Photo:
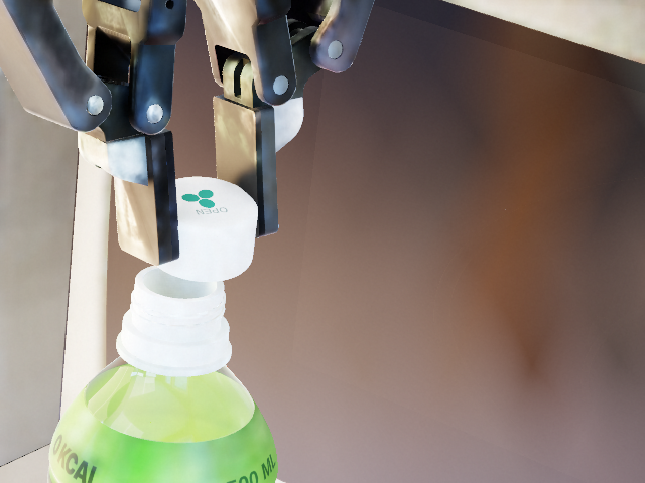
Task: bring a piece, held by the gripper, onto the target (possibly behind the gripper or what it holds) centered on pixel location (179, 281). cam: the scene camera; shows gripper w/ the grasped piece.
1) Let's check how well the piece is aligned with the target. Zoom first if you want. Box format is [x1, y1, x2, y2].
[50, 140, 280, 370]
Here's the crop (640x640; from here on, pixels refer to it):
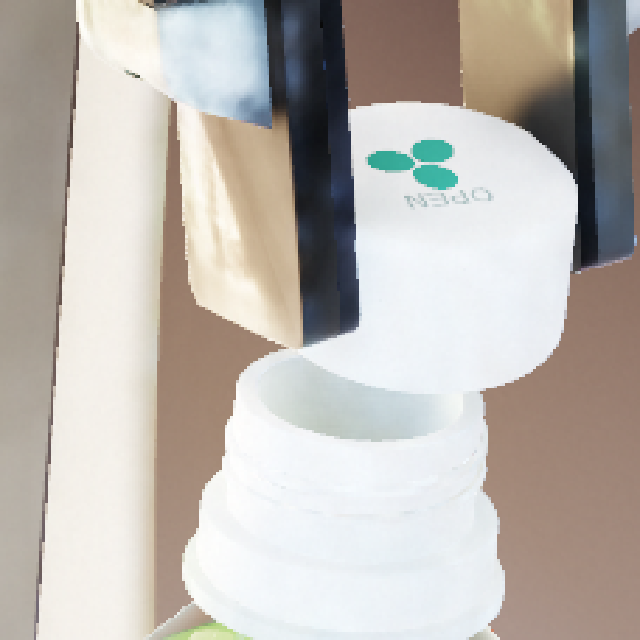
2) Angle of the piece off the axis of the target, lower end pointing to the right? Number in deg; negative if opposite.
-1
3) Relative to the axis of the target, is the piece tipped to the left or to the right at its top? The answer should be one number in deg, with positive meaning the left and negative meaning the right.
-1
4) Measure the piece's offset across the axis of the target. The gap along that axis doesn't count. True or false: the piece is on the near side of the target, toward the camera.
False
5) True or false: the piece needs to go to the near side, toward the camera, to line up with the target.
True
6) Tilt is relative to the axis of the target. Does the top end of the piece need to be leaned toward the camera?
No
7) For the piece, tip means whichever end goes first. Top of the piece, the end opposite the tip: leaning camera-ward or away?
Camera-ward
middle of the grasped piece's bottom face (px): (414,318)
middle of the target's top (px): (360,394)
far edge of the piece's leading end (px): (421,241)
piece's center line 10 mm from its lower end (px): (424,235)
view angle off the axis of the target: 64°
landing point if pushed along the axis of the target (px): (409,367)
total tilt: 7°
